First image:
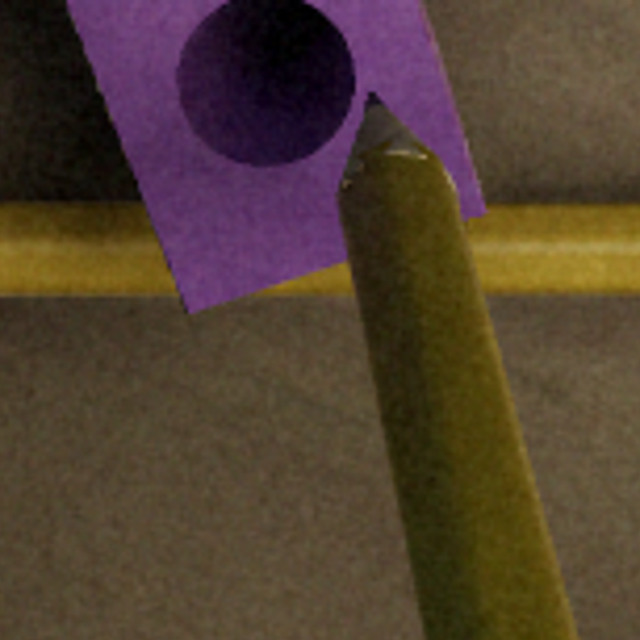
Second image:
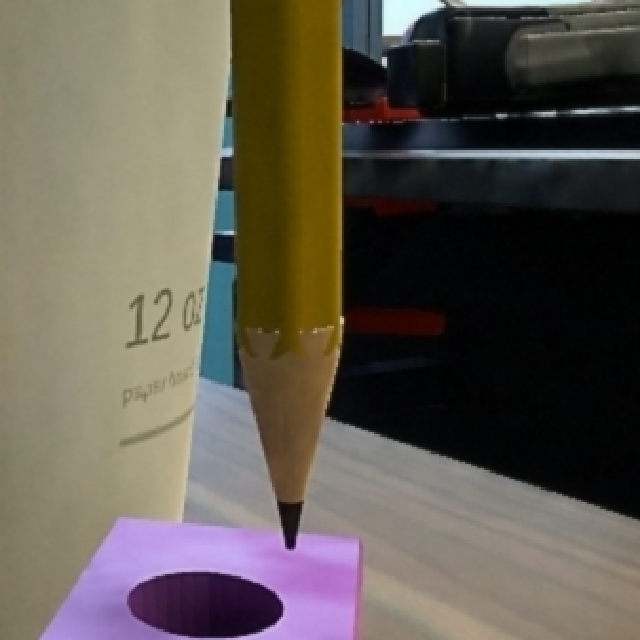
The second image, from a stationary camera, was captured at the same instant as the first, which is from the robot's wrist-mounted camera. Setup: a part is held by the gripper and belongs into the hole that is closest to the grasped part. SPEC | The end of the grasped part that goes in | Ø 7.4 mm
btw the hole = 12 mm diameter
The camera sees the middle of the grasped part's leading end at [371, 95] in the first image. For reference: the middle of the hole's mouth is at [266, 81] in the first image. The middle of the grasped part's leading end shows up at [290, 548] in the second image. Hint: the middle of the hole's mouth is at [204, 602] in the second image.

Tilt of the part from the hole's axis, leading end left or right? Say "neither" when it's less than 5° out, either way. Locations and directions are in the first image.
neither

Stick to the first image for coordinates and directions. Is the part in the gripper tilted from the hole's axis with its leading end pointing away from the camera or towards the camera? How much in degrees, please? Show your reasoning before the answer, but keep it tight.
Leading end at [371, 95]
50 mm back along its center line: [461, 471]
If it were straight, that would be at [442, 416]
The difference has a component of 57.6 px away from the camera
At about 17.36 px/mm, that's 57.6 / 17.36 = 3.3 mm
Its back end leans asin(3.3 / 50) = 4° that way, so its leading end points towards the camera
Answer: 4° towards
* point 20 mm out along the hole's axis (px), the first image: [280, 188]
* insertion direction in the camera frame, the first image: [-0.08, -0.51, 0.85]
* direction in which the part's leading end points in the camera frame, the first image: [-0.10, -0.57, 0.82]
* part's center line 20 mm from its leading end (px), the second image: [287, 284]
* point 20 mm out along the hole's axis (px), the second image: [199, 353]
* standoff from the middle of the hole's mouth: 5.7 mm
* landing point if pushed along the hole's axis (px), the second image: [290, 620]
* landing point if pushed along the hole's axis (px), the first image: [365, 67]

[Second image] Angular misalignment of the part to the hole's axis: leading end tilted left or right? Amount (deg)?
0°

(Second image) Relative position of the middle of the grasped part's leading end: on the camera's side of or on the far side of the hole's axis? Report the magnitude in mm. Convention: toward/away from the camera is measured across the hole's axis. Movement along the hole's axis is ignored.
2.1 mm to the camera's side
